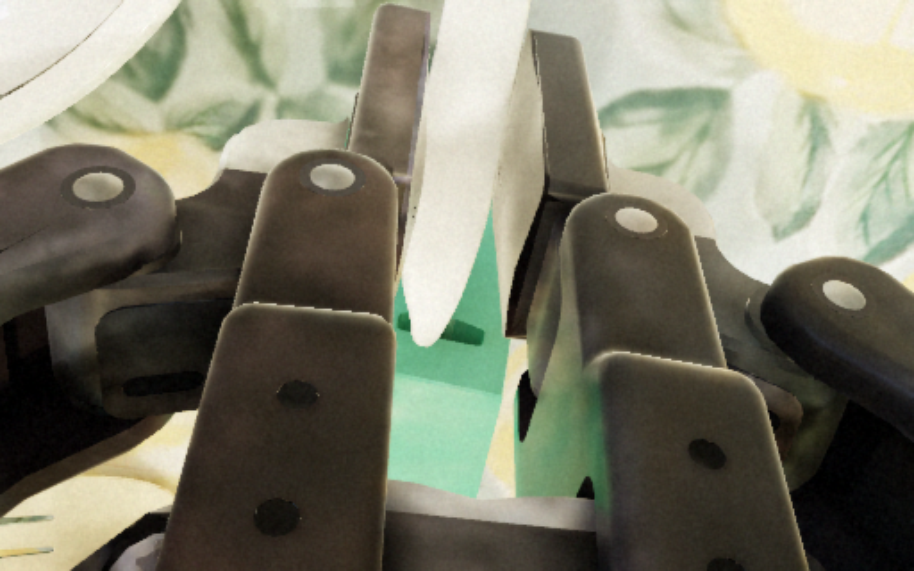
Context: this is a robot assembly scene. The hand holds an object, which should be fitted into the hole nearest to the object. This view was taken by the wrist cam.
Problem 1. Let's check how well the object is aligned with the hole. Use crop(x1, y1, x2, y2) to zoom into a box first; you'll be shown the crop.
crop(180, 110, 620, 550)
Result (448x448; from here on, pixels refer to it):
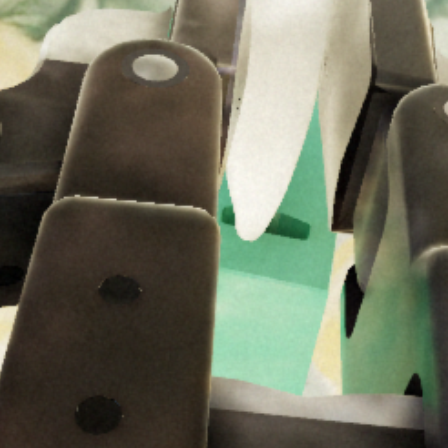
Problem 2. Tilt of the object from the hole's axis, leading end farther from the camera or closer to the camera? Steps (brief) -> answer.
Leading end at (248, 235)
30 mm back along its center line: (278, 57)
If it were straight, that would be at (278, 70)
The difference has a component of 14.2 px farther from the camera
At about 4.0 px/mm, that's 14.2 / 4.0 = 3.6 mm
Its back end leans asin(3.6 / 30) = 7° that way, so its leading end points closer to the camera
=> Closer
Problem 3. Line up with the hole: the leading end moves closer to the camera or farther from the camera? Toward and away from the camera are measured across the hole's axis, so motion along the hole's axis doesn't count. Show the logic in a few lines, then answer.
Leading end at (248, 235), hole at (266, 220)
Gap along the axis ≈ 3.1 mm
Pushed straight in, it lands at (246, 250)
Its miss has a component of 32.6 px closer to the camera
Scale that way ≈ 4.29 px/mm
Offset = 32.6 / 4.29 = 7.6 mm
=> Farther
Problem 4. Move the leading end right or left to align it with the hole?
Right
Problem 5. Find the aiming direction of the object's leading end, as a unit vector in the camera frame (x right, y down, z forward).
[-0.15, 0.84, 0.53]
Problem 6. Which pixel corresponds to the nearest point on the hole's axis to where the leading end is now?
(268, 206)
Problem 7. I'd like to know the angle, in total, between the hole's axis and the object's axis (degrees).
7°
